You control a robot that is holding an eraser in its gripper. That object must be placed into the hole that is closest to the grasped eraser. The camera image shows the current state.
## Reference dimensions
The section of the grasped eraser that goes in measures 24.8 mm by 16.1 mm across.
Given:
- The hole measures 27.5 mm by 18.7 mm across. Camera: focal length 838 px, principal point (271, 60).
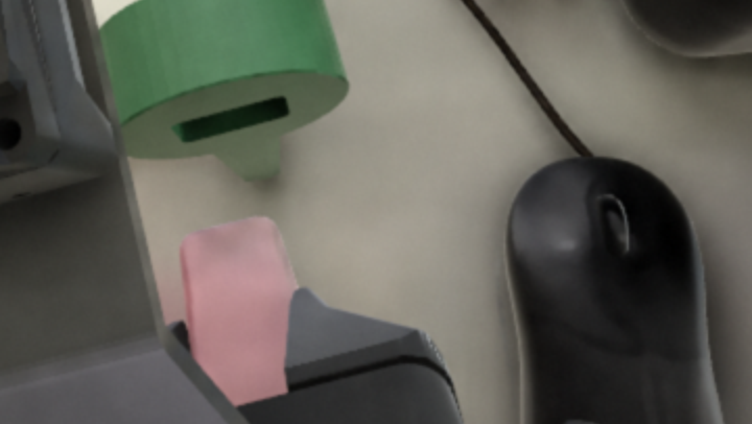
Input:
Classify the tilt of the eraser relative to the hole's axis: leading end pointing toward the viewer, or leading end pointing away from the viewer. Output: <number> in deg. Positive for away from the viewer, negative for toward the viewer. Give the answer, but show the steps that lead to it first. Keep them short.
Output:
If it were straight, the eraser would be seen about 81° from end-on
It's seen about 82° from end-on
Its back end leans 82 - 81 = 1° away from the viewer, so its leading end points toward the viewer
Answer: -1
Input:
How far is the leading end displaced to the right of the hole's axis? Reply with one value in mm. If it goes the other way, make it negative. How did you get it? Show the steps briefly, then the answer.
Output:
Leading end at (226, 226), hole at (232, 120)
Gap along the axis ≈ 24.2 mm
Pushed straight in, it lands at (203, 126)
Its miss has a component of 29.2 px to the left
Scale that way ≈ 4.21 px/mm
Offset = 29.2 / 4.21 = 6.9 mm
Answer: -6.9
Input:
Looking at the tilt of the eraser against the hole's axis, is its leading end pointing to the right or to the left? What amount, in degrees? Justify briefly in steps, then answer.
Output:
Leading end at (226, 226)
30 mm back along its center line: (258, 362)
If it were straight, that would be at (258, 362)
The difference has a component of 0.0 px to the left
At about 4.64 px/mm, that's 0.0 / 4.64 = 0.0 mm
Its back end leans asin(0.0 / 30) = 0° that way
Answer: 0°
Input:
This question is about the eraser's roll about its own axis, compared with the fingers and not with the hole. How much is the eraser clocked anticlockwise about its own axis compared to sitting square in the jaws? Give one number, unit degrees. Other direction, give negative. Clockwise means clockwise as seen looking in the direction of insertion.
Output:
-5
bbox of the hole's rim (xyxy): [168, 94, 290, 143]
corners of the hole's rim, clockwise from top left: (168, 125), (285, 94), (290, 115), (184, 143)
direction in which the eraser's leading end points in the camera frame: [-0.24, -0.92, 0.31]
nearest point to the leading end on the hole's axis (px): (256, 219)
